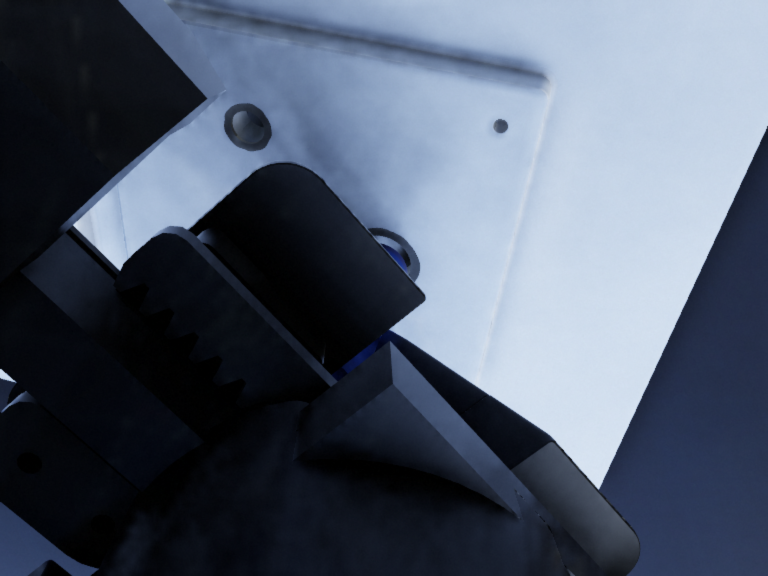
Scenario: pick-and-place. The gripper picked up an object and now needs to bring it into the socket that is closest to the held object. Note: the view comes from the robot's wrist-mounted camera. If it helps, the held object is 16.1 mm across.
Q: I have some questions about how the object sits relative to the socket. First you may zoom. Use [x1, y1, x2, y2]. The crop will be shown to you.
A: [330, 200, 450, 320]
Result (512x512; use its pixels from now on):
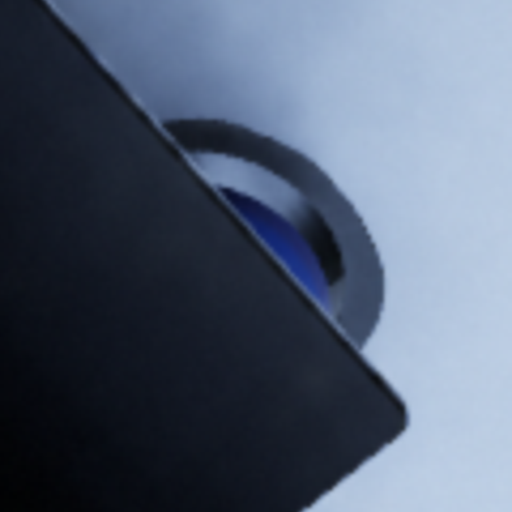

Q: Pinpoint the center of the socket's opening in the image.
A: (213, 265)

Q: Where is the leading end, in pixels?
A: (207, 290)

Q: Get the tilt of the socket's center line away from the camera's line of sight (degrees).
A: 38

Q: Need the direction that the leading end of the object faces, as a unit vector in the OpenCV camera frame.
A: [0.25, -0.53, 0.81]

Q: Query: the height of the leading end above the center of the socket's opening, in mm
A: 3

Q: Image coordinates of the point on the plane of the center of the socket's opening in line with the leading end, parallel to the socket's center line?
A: (219, 261)

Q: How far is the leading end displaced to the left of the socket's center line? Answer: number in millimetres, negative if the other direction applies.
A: 0

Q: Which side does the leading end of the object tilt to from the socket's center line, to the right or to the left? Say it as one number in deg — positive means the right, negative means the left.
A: 2

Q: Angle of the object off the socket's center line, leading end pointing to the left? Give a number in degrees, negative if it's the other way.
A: -2

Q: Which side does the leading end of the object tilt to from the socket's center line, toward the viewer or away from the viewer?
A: Away

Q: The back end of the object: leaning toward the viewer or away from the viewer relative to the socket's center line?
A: Toward
